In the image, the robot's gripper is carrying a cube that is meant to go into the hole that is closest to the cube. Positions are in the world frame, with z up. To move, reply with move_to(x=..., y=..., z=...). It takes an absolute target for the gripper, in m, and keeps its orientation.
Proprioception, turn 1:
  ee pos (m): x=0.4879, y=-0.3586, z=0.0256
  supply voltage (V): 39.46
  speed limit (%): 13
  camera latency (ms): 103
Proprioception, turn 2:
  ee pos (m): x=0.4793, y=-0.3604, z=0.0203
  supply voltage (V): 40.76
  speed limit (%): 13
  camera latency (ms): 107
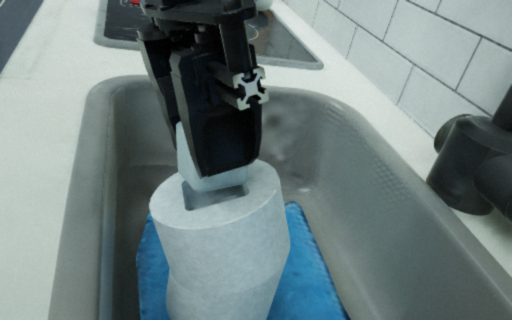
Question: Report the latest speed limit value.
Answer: 13%

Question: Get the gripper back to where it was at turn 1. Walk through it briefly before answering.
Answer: Now at x=0.4793, y=-0.3604, z=0.0203
Move by x=0.0086, y=0.0018, z=0.0053
x: 0.4793 + 0.0086 = 0.4879
y: -0.3604 + 0.0018 = -0.3586
z: 0.0203 + 0.0053 = 0.0256
=> move_to(x=0.4879, y=-0.3586, z=0.0256)
